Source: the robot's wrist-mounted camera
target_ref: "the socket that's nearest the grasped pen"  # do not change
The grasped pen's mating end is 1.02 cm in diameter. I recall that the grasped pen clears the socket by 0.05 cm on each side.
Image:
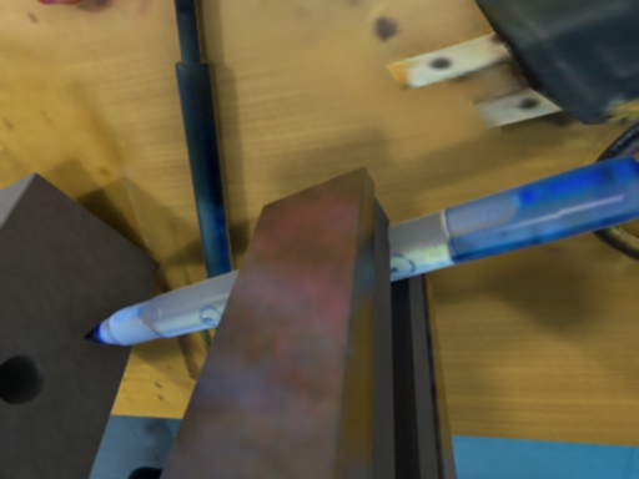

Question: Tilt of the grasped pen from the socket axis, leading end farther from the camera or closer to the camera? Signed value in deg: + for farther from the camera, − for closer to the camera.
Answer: 1

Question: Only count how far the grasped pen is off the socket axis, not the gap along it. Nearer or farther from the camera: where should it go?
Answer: nearer

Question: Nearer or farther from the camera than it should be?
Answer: farther

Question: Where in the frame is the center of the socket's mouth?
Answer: (21, 379)

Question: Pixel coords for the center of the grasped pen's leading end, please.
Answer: (84, 338)

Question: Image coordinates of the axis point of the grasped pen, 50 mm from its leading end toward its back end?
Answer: (237, 295)

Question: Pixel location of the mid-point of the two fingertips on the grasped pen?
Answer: (351, 258)

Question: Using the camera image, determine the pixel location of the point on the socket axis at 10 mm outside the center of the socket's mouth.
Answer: (48, 372)

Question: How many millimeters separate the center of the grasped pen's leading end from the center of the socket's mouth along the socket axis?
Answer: 4 mm

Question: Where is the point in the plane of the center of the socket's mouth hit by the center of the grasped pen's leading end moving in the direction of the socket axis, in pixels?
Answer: (74, 341)

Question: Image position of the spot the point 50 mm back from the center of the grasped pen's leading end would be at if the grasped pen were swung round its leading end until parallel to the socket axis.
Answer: (240, 296)
